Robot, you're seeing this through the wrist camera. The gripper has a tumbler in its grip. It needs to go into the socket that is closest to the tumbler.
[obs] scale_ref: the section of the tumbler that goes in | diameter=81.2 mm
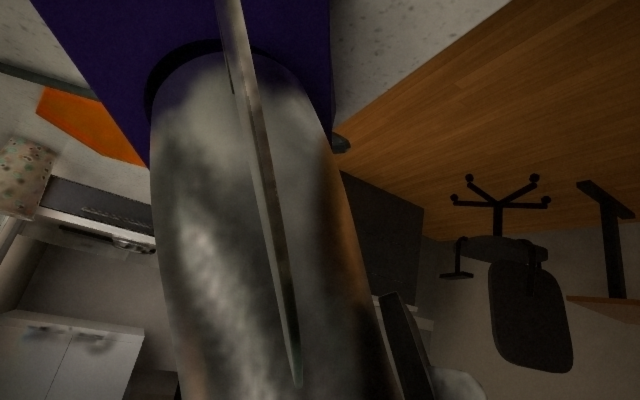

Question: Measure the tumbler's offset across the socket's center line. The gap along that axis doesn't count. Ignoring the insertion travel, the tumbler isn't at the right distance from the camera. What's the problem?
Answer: It's too close to the camera.
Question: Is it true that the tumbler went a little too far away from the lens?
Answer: No
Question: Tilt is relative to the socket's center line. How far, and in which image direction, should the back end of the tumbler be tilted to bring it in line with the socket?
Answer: 6° to the left
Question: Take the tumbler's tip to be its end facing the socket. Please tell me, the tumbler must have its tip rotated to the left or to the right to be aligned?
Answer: To the right.
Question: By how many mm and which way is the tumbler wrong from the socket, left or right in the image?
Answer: 3.5 mm right
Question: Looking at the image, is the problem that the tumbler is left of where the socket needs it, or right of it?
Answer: It's right of it.
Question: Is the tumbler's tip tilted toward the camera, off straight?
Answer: Yes.
